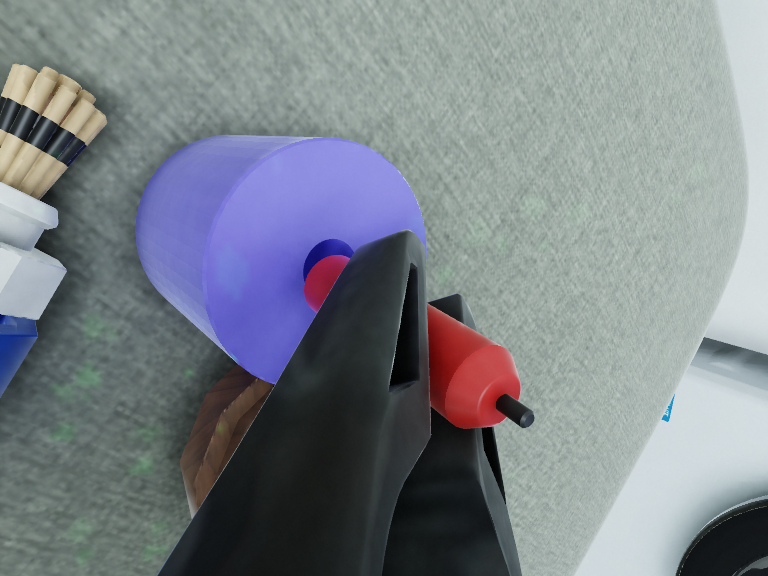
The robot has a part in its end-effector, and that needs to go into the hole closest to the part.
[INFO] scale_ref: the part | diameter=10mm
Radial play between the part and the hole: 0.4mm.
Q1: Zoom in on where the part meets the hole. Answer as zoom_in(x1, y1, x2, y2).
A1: zoom_in(190, 160, 540, 510)
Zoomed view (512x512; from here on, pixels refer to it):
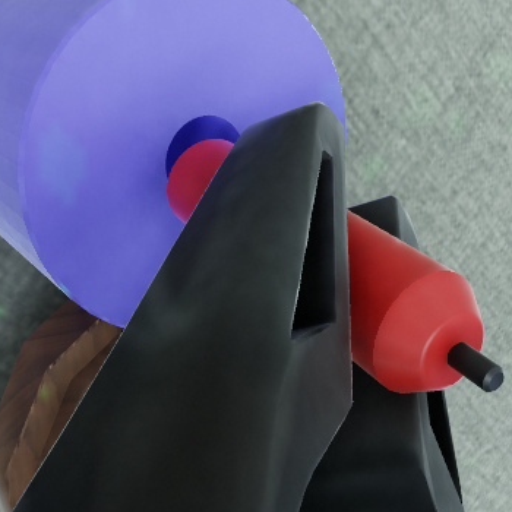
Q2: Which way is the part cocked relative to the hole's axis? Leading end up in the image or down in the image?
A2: up
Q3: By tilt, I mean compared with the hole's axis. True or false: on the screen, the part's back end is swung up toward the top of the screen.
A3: False
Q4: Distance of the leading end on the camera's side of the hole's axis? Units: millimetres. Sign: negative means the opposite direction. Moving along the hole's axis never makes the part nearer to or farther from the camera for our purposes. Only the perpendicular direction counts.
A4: 4.2
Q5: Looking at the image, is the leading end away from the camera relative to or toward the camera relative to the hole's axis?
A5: toward
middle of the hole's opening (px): [205, 160]
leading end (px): [208, 182]
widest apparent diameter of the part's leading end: 92 px
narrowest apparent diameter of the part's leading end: 76 px
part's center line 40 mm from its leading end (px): [475, 366]
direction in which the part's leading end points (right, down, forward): [-0.54, -0.32, 0.78]
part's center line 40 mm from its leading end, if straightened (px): [502, 311]
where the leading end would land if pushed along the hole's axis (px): [170, 165]
